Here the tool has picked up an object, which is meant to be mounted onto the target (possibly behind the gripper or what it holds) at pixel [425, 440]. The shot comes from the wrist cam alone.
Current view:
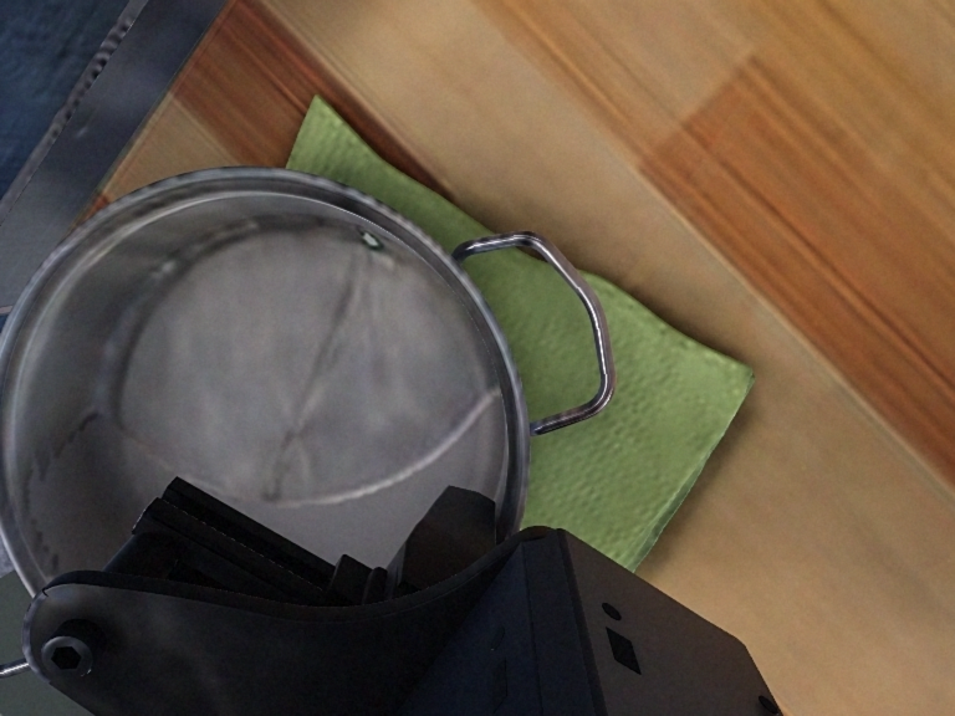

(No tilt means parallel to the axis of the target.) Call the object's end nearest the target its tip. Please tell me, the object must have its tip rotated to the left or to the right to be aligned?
To the right.

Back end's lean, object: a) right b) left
a

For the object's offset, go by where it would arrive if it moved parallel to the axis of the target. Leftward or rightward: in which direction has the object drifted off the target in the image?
Leftward

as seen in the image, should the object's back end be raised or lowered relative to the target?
it should be lowered.

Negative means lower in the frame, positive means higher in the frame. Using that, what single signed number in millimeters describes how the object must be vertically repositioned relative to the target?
-5.8 mm

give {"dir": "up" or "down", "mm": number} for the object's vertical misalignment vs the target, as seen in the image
{"dir": "up", "mm": 5.8}
